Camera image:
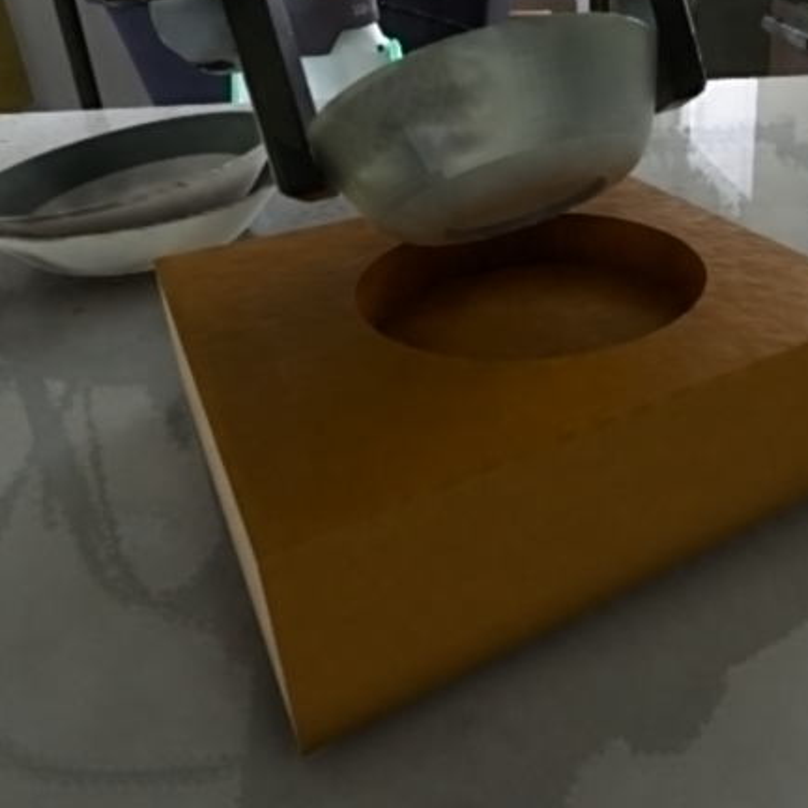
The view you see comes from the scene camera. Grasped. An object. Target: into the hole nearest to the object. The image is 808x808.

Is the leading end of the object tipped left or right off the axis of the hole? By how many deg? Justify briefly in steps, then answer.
Leading end at [526, 209]
20 mm back along its center line: [492, 113]
If it were straight, that would be at [520, 105]
The difference has a component of 29.6 px left
At about 5.42 px/mm, that's 29.6 / 5.42 = 5.5 mm
Its top leans asin(5.5 / 20) = 16° that way, so its leading end points right
=> 16° right

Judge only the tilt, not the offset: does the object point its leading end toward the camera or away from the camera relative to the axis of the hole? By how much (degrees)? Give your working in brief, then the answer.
If it were straight, the object would be seen about 70° from end-on
It's seen about 101° from end-on
Its top leans 101 - 70 = 31° away from the camera, so its leading end points toward the camera
=> 31° toward
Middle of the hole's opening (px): [534, 272]
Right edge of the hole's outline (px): [704, 262]
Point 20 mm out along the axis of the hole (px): [529, 175]
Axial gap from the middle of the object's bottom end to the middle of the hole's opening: 13.3 mm
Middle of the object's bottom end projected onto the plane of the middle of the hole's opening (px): [529, 273]
